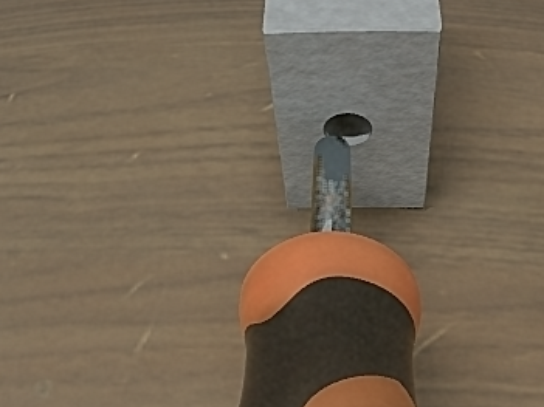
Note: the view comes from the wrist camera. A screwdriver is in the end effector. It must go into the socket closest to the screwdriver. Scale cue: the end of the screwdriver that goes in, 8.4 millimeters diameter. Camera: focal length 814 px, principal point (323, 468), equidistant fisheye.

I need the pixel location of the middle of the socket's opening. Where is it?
(347, 129)

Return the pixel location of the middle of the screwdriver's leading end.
(332, 150)

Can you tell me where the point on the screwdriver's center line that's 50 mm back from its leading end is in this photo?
(330, 299)

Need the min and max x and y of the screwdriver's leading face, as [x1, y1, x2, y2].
[313, 135, 350, 165]

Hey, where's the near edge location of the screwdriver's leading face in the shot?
(332, 135)

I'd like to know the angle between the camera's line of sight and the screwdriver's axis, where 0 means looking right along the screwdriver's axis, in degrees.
33 degrees

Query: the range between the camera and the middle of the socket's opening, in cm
19.3 cm

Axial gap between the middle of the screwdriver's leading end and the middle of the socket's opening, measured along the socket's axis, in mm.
6 mm

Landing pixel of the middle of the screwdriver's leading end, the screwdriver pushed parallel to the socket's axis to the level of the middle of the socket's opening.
(332, 129)

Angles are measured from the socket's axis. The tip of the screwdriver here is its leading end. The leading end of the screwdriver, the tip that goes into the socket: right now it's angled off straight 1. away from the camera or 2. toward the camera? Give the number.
1

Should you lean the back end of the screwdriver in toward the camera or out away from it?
away
